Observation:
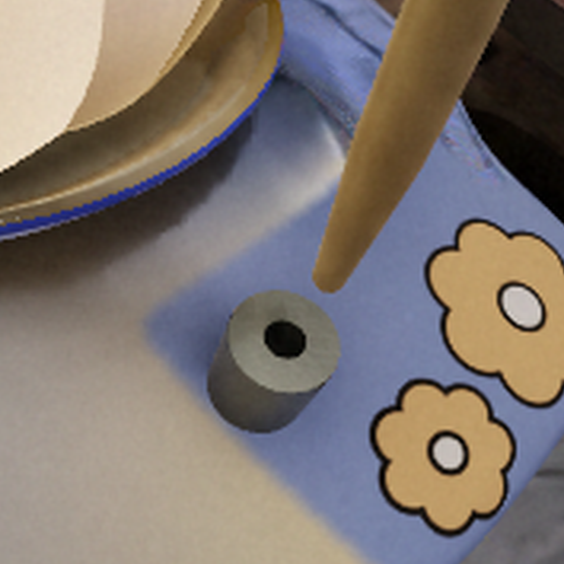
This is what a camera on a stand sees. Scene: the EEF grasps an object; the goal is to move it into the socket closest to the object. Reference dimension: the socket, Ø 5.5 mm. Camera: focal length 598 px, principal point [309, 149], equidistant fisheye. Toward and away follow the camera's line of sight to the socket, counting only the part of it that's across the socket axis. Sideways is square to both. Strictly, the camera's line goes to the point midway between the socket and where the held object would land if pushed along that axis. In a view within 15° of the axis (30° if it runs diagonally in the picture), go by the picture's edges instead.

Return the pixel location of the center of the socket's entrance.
[285, 339]
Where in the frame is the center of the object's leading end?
[326, 281]
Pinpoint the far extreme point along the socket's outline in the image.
[294, 323]
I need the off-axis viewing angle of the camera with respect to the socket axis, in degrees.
31
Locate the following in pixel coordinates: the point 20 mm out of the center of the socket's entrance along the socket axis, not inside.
[337, 249]
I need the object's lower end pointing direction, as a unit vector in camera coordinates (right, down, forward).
[-0.20, 0.64, 0.74]
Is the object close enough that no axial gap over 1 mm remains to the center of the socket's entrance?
No
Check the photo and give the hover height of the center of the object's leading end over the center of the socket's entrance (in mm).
14.7
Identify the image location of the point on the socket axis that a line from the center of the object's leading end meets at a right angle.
[321, 277]
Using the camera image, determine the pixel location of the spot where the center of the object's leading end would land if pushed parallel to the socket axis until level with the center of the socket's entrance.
[289, 342]
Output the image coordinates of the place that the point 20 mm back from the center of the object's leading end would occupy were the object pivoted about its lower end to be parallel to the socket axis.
[402, 152]
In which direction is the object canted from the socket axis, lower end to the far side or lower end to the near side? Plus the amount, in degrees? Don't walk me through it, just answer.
7° to the far side
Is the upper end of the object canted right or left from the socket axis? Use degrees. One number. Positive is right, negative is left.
-3
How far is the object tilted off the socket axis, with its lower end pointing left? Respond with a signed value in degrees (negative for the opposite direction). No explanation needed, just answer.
-3
